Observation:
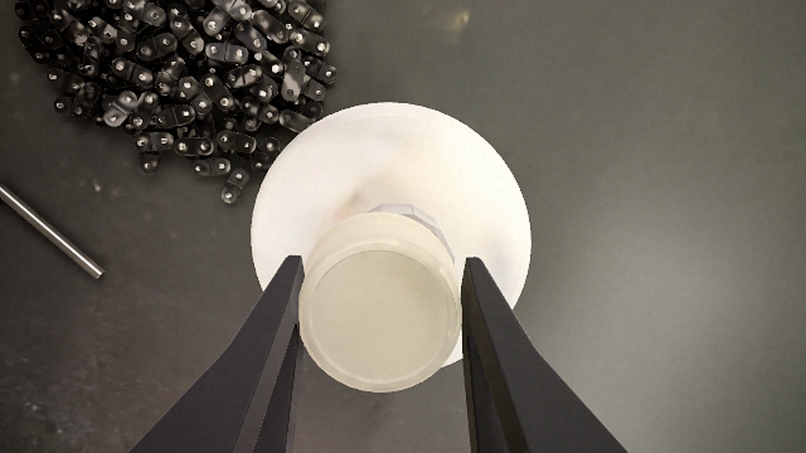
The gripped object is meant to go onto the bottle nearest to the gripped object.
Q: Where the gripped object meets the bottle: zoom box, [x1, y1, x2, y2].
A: [270, 160, 540, 430]
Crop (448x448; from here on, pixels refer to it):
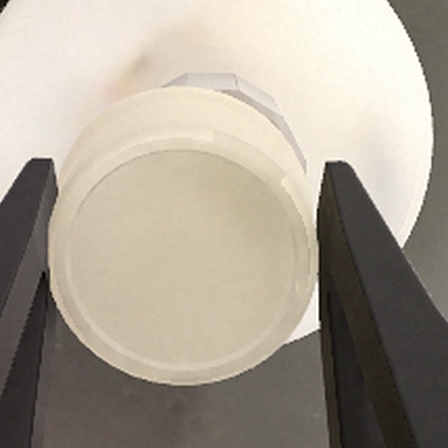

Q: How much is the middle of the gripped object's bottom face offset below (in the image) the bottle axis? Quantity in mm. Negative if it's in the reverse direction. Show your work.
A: Leading end at [184, 208], bottle at [210, 183]
Gap along the axis ≈ 5.4 mm
Pushed straight on, it lands at [184, 199]
Its miss has a component of 15.6 px toward the bottom of the picture
Scale that way ≈ 5.92 px/mm
Offset = 15.6 / 5.92 = 2.6 mm
Final answer: 2.6

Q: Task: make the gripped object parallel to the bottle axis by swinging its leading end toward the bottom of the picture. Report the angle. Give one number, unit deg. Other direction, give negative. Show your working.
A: Leading end at [184, 208]
20 mm back along its center line: [182, 250]
If it were straight, that would be at [181, 247]
The difference has a component of 2.7 px toward the bottom of the picture
At about 6.96 px/mm, that's 2.7 / 6.96 = 0.4 mm
Its back end leans asin(0.4 / 20) = 1° that way, so its leading end points toward the top of the picture
Final answer: 1

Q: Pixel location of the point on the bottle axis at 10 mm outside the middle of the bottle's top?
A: [210, 199]

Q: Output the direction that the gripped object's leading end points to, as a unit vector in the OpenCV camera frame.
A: [-0.03, -0.19, 0.98]
